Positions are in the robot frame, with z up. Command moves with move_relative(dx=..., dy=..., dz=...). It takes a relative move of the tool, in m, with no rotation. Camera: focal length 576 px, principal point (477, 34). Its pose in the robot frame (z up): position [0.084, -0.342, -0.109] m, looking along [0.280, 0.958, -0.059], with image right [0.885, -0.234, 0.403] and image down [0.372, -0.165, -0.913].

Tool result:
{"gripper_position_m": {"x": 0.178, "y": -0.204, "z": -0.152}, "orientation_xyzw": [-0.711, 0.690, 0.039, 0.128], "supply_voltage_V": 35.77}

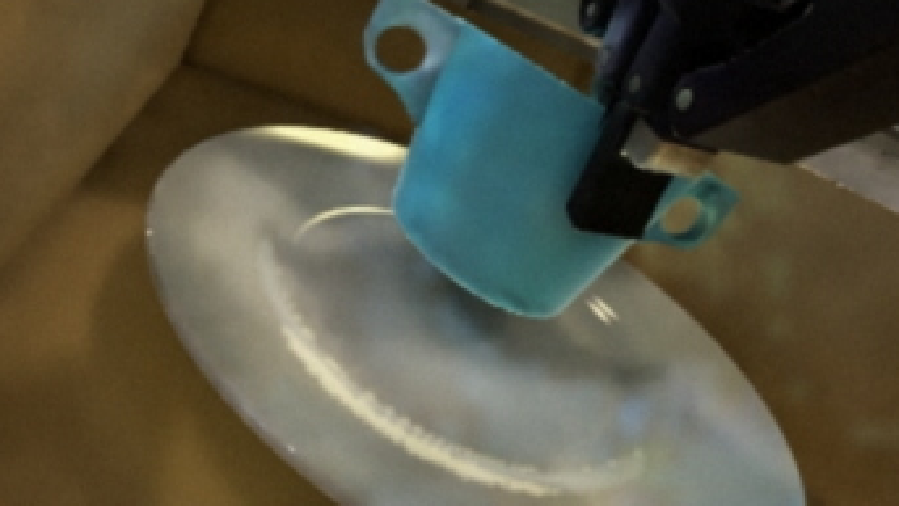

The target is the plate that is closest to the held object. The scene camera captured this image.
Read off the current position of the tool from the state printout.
{"x": 0.178, "y": -0.204, "z": -0.152}
